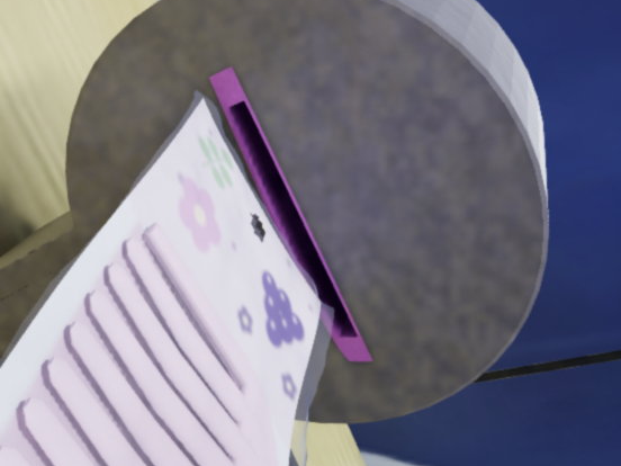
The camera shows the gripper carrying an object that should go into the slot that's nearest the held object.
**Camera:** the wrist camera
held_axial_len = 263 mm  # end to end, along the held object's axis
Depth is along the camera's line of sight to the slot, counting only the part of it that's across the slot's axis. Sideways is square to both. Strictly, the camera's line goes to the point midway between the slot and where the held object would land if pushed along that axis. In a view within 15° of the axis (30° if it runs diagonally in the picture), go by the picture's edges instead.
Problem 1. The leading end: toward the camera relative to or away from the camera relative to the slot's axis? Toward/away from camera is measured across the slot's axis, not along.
Toward
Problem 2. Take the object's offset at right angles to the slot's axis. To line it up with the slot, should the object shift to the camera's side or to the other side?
the other side
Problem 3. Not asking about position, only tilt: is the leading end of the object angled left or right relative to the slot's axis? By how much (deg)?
Left, 10°
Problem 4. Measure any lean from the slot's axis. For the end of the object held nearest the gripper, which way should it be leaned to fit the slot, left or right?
left
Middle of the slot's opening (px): [292, 229]
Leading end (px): [268, 205]
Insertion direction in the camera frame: [0.21, -0.41, 0.89]
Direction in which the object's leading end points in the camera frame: [0.03, -0.45, 0.89]
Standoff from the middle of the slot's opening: 3.2 mm
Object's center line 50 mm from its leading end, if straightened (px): [177, 325]
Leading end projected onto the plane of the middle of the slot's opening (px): [272, 199]
